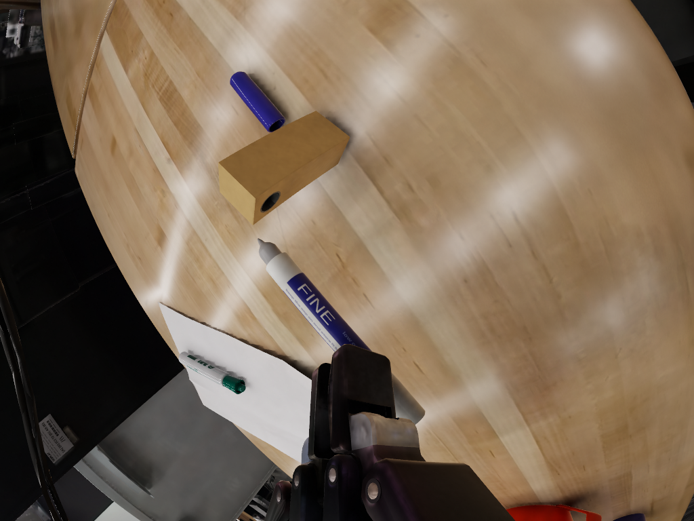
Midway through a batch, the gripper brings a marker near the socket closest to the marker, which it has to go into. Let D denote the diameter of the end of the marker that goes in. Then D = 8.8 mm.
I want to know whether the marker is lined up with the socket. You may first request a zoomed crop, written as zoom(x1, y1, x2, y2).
zoom(190, 170, 310, 290)
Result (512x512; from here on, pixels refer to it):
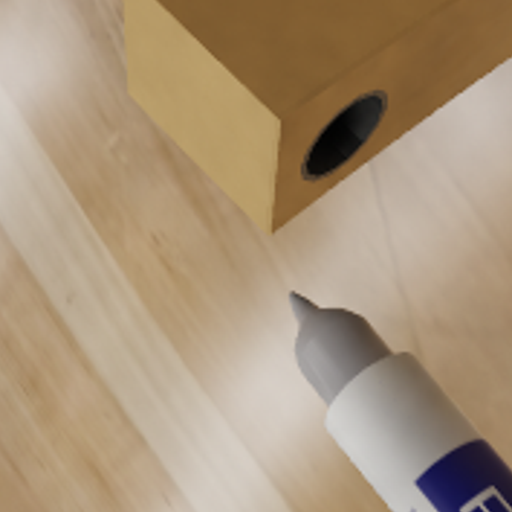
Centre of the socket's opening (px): (344, 136)
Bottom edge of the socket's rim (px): (308, 174)
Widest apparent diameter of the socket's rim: 104 px
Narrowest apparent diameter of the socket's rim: 37 px
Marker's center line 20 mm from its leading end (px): (400, 430)
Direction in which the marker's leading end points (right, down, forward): [-0.66, -0.71, 0.25]
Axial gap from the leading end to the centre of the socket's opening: 5.3 mm
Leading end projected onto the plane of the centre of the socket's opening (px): (258, 260)
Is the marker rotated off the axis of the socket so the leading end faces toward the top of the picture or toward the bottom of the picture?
Up
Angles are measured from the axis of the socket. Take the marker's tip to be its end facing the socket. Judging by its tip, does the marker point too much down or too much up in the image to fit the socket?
up
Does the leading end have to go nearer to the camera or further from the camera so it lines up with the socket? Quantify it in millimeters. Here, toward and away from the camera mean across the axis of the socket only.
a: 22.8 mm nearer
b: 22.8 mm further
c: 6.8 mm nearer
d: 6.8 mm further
c
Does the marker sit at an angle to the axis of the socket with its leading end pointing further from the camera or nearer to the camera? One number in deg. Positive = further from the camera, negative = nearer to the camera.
11
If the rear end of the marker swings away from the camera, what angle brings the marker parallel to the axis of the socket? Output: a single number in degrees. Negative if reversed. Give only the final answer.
11
